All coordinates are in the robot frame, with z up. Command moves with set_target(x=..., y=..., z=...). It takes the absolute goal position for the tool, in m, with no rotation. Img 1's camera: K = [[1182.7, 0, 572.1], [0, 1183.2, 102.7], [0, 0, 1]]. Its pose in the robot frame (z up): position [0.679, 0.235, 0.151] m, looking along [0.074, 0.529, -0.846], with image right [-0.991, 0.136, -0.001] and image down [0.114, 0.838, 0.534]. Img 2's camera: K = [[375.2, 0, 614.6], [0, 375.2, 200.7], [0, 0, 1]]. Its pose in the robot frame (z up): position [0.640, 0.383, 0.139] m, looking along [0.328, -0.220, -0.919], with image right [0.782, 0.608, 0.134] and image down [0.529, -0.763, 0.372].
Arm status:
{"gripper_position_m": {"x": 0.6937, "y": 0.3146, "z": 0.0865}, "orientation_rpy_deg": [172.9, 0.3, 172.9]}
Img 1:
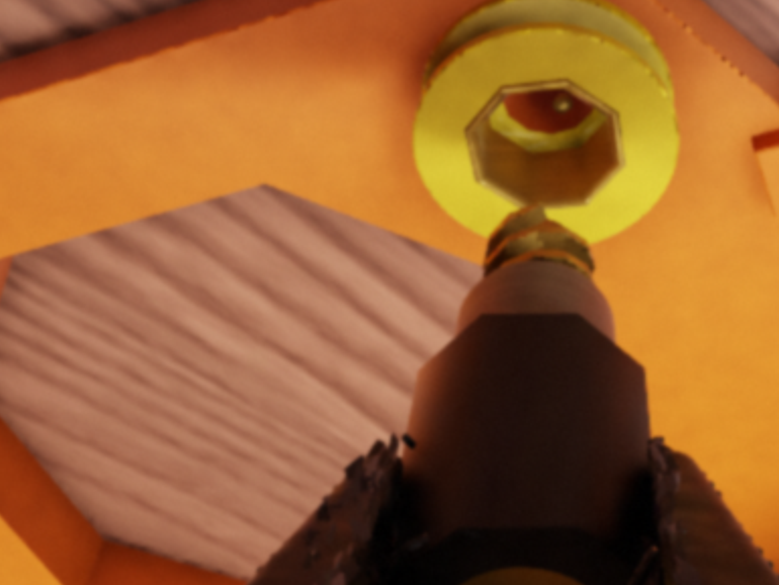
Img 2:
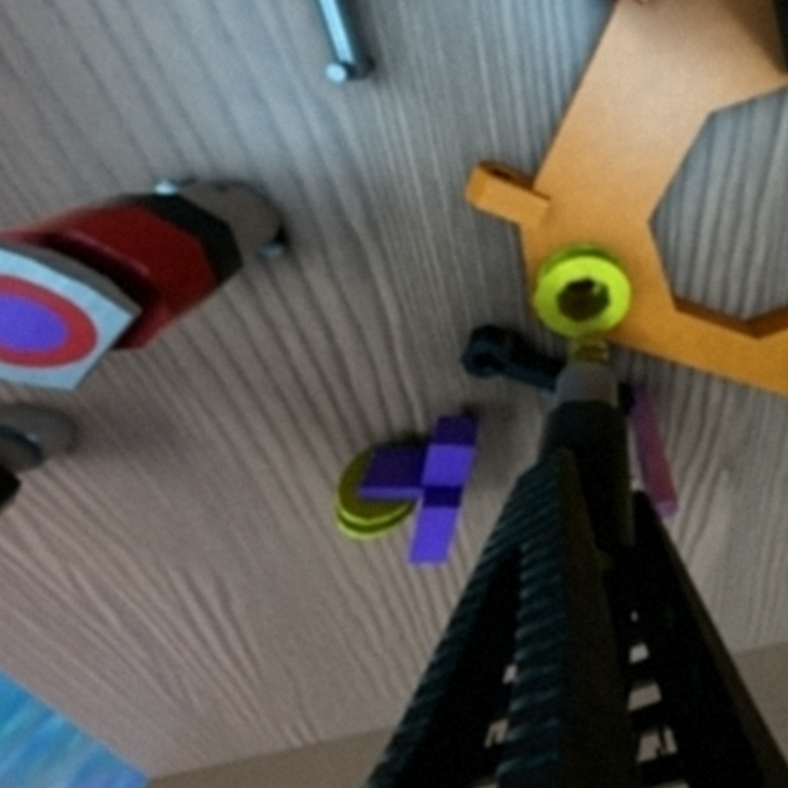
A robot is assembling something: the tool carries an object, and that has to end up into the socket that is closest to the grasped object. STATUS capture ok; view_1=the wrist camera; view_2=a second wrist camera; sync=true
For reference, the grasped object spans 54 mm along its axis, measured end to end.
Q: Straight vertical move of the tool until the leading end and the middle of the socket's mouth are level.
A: set_target(x=0.6937, y=0.3146, z=0.0673)
